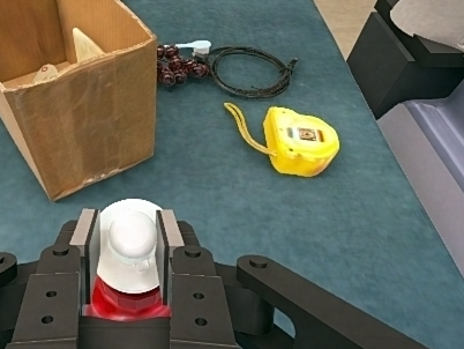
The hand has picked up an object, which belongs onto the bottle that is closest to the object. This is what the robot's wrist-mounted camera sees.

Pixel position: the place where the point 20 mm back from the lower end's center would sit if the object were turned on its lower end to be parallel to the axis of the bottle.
(133, 228)
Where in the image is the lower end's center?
(133, 248)
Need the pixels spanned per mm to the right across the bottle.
2.0
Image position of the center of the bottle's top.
(134, 264)
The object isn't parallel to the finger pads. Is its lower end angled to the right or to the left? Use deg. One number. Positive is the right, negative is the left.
1
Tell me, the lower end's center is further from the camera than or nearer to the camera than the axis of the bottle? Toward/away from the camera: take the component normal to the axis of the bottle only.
Further
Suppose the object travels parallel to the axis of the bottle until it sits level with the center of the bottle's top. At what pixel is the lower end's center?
(134, 257)
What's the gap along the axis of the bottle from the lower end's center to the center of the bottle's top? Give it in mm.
10.0 mm
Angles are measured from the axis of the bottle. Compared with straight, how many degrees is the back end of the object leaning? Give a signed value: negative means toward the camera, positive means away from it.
-16°
